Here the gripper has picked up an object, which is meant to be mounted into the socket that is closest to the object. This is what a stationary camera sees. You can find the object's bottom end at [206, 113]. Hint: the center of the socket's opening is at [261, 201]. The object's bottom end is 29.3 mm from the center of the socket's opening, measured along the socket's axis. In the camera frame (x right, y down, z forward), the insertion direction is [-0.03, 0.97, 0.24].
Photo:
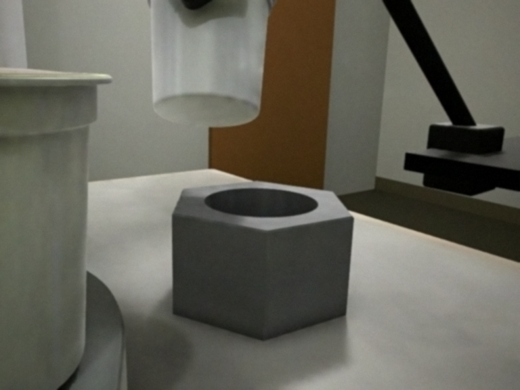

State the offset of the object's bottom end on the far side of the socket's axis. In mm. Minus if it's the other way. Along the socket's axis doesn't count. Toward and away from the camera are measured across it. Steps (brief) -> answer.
Bottom at [206, 113], socket at [261, 201]
Gap along the axis ≈ 29.3 mm
Pushed straight in, it lands at [206, 196]
Its miss has a component of 3.6 px away from the camera
Scale that way ≈ 0.71 px/mm
Offset = 3.6 / 0.71 = 5.1 mm
Final answer: 5.1
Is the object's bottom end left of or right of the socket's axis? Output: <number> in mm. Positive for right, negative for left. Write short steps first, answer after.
Bottom at [206, 113], socket at [261, 201]
Gap along the axis ≈ 29.3 mm
Pushed straight in, it lands at [206, 196]
Its miss has a component of 55.0 px left
Scale that way ≈ 2.84 px/mm
Offset = 55.0 / 2.84 = 19.4 mm
Final answer: -19.4
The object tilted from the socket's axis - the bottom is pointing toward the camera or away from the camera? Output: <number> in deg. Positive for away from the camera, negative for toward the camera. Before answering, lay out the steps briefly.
If it were straight, the object would be seen about 85° from end-on
It's seen about 108° from end-on
Its upper end leans 108 - 85 = 23° away from the camera, so its bottom points toward the camera
Final answer: -23
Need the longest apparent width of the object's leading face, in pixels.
107 px
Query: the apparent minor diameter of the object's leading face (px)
33 px
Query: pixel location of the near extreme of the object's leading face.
[203, 95]
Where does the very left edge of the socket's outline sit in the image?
[204, 200]
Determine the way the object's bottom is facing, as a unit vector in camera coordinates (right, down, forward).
[-0.02, 0.99, -0.15]
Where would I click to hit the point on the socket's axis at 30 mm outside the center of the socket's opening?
[264, 114]
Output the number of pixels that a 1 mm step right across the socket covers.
2.9
